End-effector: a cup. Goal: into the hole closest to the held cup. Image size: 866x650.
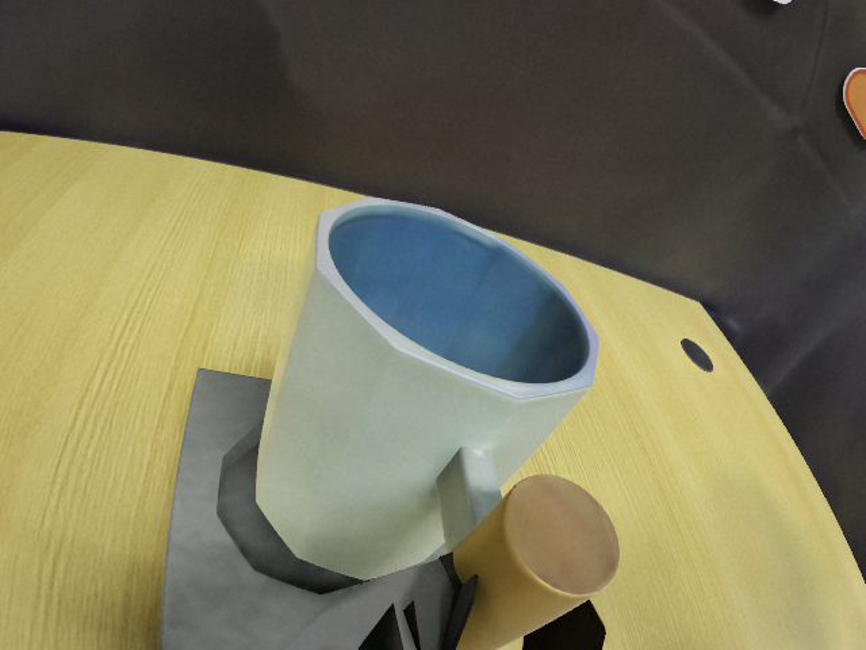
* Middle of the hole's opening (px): (316, 496)
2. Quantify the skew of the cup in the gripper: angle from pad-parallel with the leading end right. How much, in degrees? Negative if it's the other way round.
0.2
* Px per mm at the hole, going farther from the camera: 2.0
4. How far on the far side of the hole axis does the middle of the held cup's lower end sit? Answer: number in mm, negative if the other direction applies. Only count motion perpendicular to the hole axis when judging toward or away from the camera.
4
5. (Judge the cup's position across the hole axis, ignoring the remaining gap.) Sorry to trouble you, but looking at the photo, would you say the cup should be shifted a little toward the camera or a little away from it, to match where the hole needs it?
toward
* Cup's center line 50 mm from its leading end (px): (396, 408)
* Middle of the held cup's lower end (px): (353, 486)
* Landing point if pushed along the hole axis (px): (345, 500)
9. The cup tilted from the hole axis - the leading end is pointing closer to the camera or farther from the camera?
Closer
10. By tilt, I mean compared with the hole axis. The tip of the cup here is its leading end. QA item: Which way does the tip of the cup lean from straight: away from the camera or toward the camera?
The tip leans 4.5° toward the camera.
